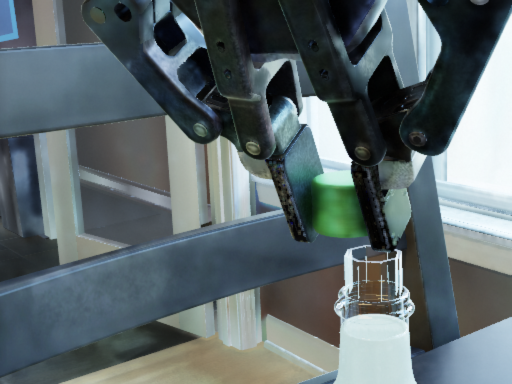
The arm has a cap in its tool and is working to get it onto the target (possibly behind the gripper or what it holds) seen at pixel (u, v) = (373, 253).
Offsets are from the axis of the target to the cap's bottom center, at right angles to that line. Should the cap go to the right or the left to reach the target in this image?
The right
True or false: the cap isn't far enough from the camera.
True
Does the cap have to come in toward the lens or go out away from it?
out
